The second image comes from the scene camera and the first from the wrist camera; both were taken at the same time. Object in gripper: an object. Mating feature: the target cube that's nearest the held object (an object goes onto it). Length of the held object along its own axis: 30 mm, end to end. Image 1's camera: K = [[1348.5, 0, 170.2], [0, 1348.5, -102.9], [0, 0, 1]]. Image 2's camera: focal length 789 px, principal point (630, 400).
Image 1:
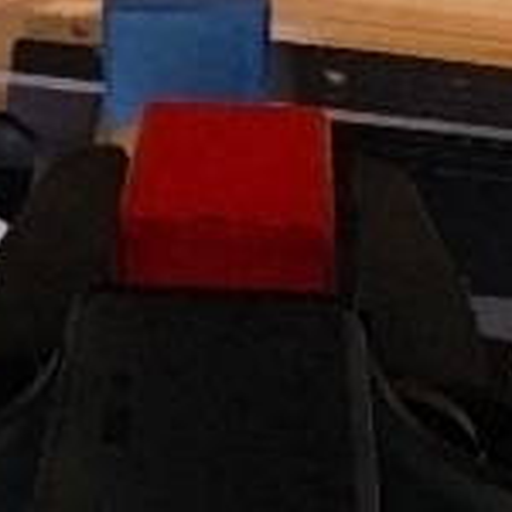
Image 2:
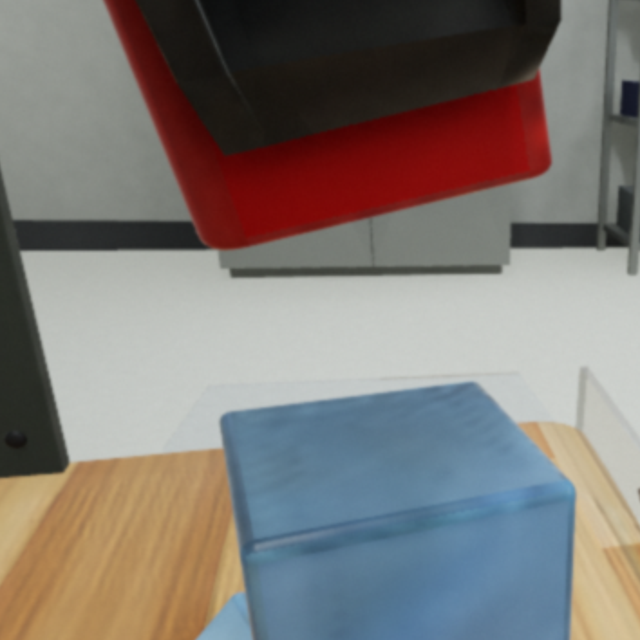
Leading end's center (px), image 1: (232, 179)
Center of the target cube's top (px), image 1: (187, 70)
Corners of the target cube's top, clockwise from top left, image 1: (99, 7), (273, 4), (268, 128), (106, 131)
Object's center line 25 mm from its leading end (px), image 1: (226, 280)
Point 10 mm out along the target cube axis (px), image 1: (188, 110)
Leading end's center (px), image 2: (360, 171)
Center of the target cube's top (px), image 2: (387, 444)
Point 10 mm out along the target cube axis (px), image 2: (381, 349)
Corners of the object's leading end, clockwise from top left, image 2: (185, 168), (458, 114), (564, 174), (205, 260)
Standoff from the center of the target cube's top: 25.4 mm
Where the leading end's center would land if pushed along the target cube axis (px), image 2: (376, 417)
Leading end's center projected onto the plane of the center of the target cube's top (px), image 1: (225, 71)

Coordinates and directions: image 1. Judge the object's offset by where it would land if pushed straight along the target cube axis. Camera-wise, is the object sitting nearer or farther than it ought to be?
farther

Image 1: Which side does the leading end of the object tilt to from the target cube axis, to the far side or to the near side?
Far side

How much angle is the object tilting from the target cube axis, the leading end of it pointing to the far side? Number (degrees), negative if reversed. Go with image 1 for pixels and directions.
13

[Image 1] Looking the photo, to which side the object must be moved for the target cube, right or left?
Left

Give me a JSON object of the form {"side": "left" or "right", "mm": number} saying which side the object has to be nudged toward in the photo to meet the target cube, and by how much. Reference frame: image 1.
{"side": "left", "mm": 6.6}

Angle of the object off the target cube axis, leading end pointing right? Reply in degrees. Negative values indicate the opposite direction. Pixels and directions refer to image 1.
5

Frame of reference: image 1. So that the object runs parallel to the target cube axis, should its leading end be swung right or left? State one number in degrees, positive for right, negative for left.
-5

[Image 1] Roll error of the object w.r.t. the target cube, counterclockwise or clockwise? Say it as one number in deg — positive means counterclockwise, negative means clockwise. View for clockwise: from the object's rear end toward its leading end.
0

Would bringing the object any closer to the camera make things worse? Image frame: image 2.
No

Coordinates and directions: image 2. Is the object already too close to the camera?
No
